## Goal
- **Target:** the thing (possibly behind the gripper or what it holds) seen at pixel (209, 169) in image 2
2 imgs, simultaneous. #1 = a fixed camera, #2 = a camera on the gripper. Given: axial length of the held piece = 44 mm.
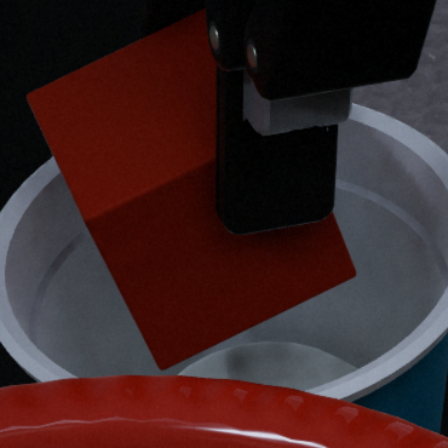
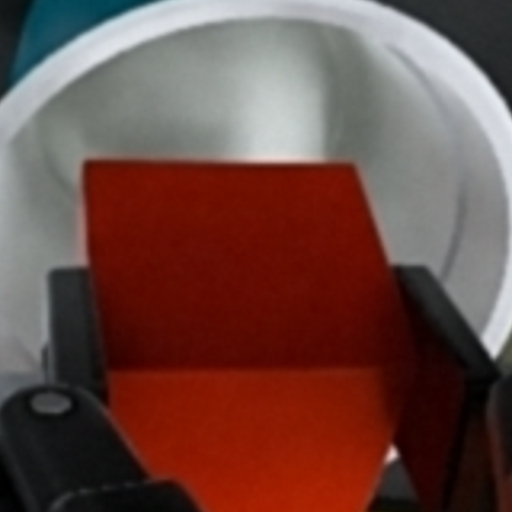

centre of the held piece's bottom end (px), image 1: (225, 260)
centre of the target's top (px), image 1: (256, 385)
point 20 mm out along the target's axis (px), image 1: (246, 316)
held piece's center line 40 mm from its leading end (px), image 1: (161, 119)
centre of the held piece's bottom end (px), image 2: (205, 261)
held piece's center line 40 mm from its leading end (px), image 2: (235, 450)
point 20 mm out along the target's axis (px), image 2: (227, 220)
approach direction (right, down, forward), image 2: [-0.05, -0.36, 0.93]
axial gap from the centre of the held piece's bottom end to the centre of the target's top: 31 mm
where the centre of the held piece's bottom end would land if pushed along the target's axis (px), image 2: (180, 175)
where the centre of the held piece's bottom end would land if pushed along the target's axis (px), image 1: (241, 370)

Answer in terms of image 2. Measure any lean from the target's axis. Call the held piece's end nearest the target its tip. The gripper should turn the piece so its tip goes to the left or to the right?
So the tip goes to the left.

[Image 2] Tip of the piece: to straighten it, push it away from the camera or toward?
Away

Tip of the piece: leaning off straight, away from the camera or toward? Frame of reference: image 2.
Toward

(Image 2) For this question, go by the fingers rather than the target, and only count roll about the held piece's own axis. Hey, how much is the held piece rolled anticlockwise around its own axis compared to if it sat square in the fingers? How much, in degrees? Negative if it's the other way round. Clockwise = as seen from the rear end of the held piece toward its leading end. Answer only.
-0.7

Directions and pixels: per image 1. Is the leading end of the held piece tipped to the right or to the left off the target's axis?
right

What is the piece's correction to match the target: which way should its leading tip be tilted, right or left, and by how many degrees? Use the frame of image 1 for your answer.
Left, 12.0 degrees

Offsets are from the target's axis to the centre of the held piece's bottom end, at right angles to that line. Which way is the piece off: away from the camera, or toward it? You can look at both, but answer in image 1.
away

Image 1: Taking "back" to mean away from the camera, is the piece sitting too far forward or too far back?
too far back
